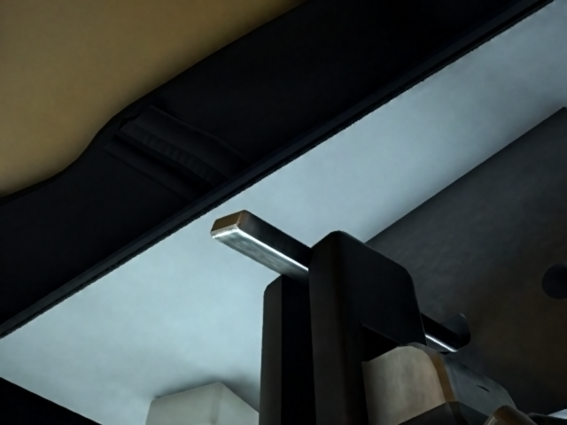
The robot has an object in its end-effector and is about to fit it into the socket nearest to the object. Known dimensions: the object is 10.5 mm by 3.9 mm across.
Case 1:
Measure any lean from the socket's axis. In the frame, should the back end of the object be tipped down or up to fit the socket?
up
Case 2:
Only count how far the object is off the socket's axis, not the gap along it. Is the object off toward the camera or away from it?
toward
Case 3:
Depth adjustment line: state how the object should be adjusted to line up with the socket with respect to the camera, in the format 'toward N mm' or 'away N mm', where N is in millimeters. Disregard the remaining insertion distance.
away 2.5 mm
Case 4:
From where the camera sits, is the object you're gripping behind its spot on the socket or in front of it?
In front
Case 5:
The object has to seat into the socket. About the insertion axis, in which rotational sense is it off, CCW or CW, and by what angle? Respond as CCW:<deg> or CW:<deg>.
CW:26
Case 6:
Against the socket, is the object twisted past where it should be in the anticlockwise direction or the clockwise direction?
clockwise
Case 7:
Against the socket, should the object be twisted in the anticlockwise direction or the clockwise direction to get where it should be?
anticlockwise
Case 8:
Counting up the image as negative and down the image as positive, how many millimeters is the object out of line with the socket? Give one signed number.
+0.7 mm
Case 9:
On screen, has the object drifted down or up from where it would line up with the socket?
Down
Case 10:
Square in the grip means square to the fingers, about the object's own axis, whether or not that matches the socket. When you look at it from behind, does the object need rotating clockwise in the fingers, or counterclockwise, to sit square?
counterclockwise
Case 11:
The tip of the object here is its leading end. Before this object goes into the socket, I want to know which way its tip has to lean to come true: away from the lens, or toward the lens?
Toward the lens
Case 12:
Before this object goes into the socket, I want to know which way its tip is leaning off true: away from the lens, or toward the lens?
Away from the lens
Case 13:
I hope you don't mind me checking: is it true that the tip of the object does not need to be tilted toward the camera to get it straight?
No
